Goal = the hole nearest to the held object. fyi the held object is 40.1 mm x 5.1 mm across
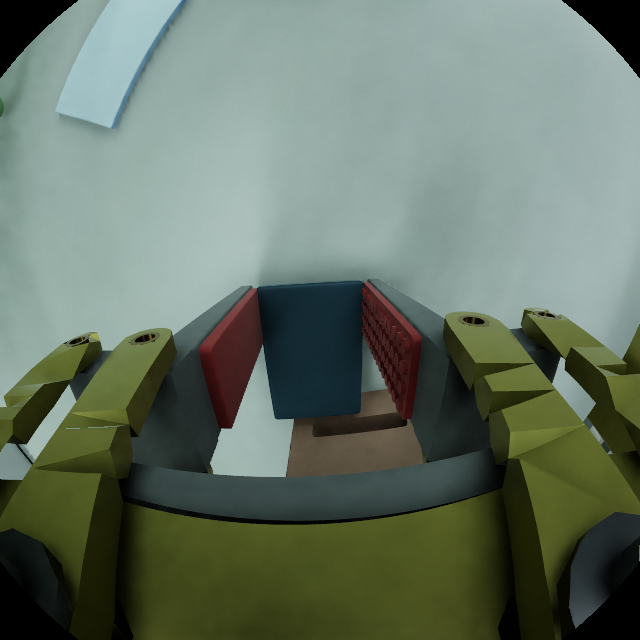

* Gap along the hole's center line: 6.6 mm
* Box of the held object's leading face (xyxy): [274, 408, 361, 421]
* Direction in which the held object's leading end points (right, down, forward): [0.05, 0.94, 0.34]
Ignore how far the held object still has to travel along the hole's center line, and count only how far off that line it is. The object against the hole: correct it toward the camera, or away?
toward the camera
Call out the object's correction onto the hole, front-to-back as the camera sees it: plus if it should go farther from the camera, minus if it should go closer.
-5.7 mm
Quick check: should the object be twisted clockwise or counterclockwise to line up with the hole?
clockwise
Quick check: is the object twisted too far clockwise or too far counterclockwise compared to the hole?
counterclockwise
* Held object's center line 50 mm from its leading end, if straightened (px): (292, 321)
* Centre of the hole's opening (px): (359, 424)
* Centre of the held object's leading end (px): (317, 415)
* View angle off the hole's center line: 40 deg
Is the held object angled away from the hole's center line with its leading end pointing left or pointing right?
Left
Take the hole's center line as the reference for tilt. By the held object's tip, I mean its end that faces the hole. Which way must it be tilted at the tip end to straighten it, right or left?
right
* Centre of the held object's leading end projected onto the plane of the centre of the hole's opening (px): (320, 424)
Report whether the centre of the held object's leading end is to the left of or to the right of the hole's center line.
Left
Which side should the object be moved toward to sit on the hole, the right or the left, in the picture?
right
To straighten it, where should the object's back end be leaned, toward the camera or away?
It should be leaned toward the camera.
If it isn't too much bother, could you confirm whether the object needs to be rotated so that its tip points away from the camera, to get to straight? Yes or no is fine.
Yes
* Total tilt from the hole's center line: 10 deg
